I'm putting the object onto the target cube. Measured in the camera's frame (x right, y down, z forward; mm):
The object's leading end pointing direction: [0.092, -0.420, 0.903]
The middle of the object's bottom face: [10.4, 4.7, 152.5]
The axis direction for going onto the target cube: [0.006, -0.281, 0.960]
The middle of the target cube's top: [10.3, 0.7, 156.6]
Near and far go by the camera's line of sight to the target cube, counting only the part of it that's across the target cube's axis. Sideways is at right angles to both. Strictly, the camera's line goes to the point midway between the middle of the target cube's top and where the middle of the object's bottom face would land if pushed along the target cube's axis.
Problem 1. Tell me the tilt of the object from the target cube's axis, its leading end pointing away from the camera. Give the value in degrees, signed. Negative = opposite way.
-7

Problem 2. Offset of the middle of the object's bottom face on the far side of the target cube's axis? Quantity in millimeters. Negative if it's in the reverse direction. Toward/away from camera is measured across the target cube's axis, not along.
3

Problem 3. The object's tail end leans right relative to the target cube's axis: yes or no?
No
